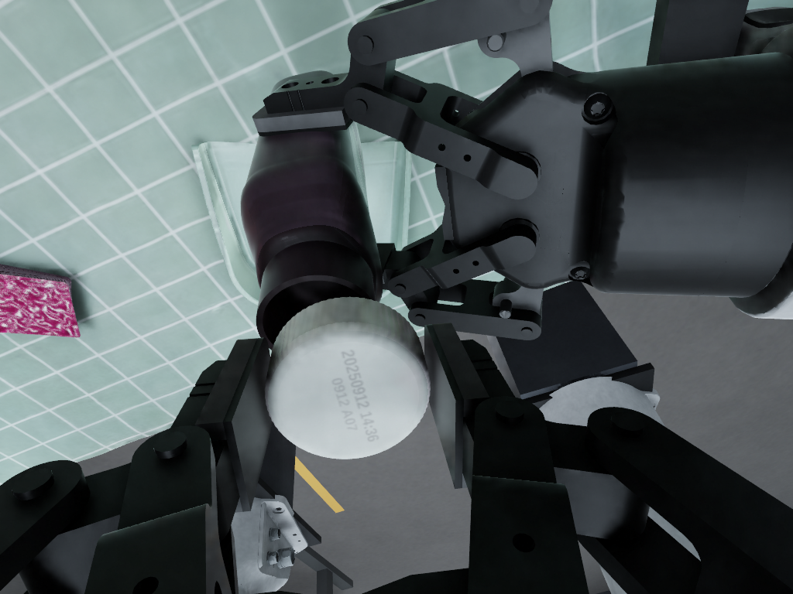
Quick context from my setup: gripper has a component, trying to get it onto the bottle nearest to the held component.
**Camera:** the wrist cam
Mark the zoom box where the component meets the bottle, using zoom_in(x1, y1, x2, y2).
zoom_in(180, 180, 470, 470)
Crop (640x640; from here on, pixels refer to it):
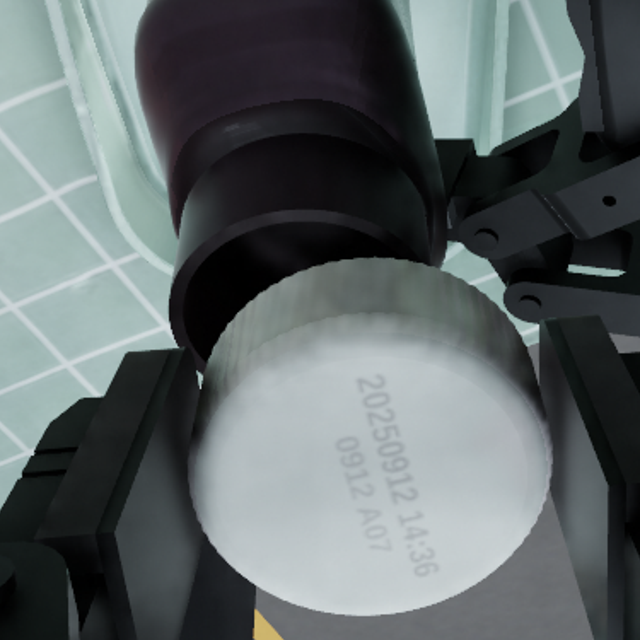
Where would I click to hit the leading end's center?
(371, 405)
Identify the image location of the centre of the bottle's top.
(305, 316)
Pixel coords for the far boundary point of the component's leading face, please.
(371, 535)
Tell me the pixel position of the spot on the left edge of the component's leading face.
(201, 410)
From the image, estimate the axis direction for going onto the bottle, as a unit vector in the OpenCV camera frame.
[-0.12, -0.63, 0.77]
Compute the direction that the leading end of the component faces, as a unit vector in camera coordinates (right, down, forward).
[-0.11, -0.44, 0.89]
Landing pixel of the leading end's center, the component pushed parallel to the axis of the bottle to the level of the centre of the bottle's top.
(367, 334)
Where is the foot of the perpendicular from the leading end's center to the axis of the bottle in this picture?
(304, 388)
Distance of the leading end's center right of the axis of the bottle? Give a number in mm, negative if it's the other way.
8.2
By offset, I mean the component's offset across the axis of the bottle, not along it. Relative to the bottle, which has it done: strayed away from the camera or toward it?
away
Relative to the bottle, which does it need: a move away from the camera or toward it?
toward
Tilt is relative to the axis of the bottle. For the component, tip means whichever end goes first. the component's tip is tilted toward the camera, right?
no
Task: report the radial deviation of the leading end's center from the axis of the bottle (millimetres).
8.9
